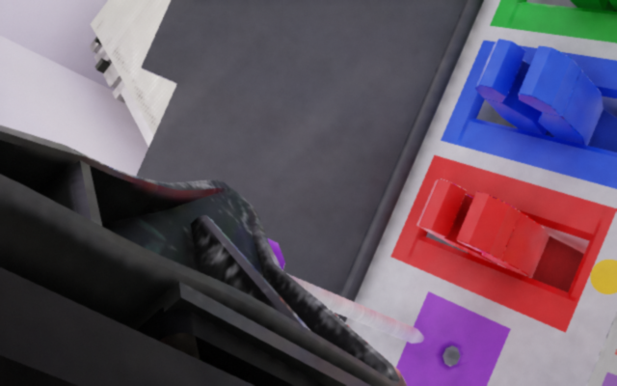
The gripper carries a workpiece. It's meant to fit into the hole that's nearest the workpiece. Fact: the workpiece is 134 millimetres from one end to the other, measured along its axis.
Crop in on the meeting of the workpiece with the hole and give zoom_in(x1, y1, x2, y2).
zoom_in(360, 256, 490, 386)
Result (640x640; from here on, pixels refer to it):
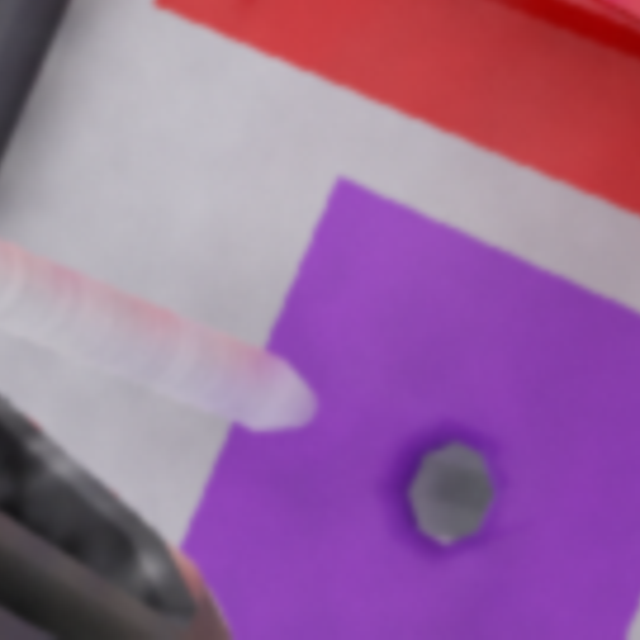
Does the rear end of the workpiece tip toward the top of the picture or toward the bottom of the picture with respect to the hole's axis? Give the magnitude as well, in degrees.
4° up
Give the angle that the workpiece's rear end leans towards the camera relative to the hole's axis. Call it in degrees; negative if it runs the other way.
-9
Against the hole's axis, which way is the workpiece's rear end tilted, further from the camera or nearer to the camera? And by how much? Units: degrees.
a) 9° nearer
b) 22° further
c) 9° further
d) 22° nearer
c
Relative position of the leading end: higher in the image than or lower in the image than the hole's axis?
Higher
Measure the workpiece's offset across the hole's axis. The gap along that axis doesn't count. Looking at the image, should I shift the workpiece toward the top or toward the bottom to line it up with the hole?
Shift it toward the bottom of the image.
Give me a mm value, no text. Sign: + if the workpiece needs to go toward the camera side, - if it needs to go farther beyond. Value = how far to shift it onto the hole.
1.8
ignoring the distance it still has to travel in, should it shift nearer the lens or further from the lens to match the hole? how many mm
nearer the lens, 1.8 mm
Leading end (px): [301, 407]
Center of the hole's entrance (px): [435, 489]
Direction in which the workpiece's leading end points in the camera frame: [0.70, 0.37, 0.61]
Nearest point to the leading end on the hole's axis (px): [313, 454]
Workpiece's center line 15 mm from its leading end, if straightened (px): [183, 371]
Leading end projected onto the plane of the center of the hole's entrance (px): [423, 444]
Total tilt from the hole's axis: 9°
